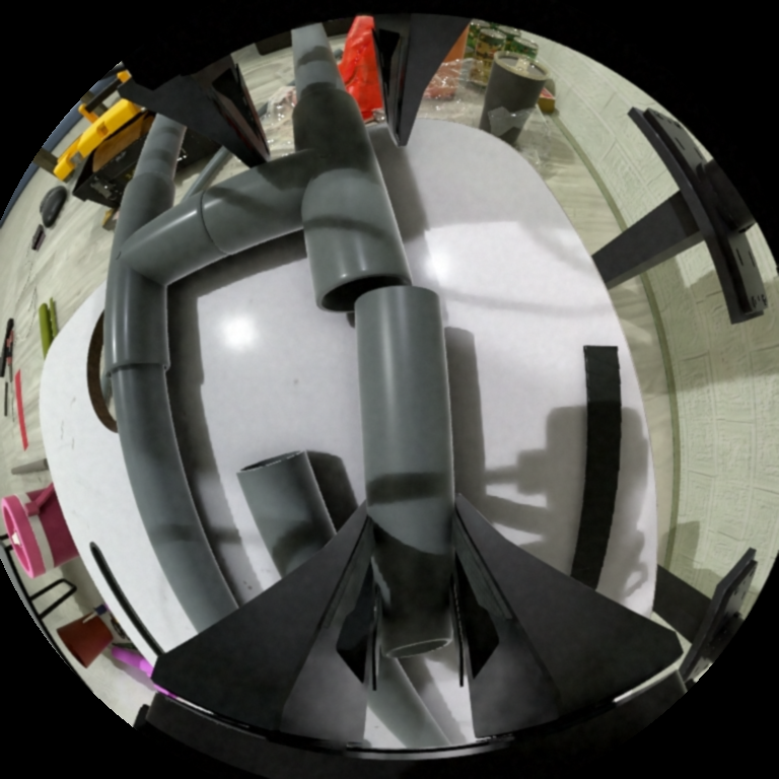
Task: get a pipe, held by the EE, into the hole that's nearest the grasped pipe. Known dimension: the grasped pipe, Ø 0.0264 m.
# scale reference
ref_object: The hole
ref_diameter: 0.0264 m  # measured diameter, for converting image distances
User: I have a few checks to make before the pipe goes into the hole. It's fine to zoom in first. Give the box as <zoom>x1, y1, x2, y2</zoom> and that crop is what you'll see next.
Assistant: <zoom>170, 190, 650, 670</zoom>
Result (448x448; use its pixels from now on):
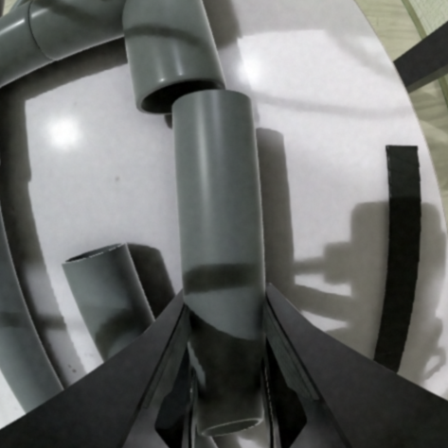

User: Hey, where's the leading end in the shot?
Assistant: (212, 105)

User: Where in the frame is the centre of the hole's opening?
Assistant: (181, 98)

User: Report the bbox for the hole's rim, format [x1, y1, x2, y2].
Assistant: [141, 80, 220, 112]

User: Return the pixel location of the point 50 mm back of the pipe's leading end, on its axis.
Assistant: (222, 258)

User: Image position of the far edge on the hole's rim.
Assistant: (185, 109)

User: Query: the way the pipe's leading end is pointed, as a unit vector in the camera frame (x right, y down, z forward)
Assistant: [-0.06, -1.00, 0.07]

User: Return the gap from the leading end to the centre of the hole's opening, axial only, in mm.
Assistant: 5.8 mm

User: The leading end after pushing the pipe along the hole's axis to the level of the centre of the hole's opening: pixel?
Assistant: (208, 89)

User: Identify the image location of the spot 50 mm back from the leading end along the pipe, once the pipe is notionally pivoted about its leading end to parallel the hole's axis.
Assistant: (245, 253)

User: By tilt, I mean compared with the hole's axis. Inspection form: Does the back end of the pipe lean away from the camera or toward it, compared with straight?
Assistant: The back end leans 3° toward the camera.

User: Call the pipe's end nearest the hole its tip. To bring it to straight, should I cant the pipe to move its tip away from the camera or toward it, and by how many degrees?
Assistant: Tip toward the camera, 3°

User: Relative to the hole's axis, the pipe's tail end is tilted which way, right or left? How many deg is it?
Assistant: left, 9 degrees

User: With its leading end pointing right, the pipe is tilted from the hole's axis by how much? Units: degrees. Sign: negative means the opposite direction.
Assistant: +9

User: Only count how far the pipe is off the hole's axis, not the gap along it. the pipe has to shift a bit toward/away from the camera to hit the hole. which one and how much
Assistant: away, 2.6 mm

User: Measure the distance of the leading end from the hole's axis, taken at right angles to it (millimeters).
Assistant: 9.9 mm
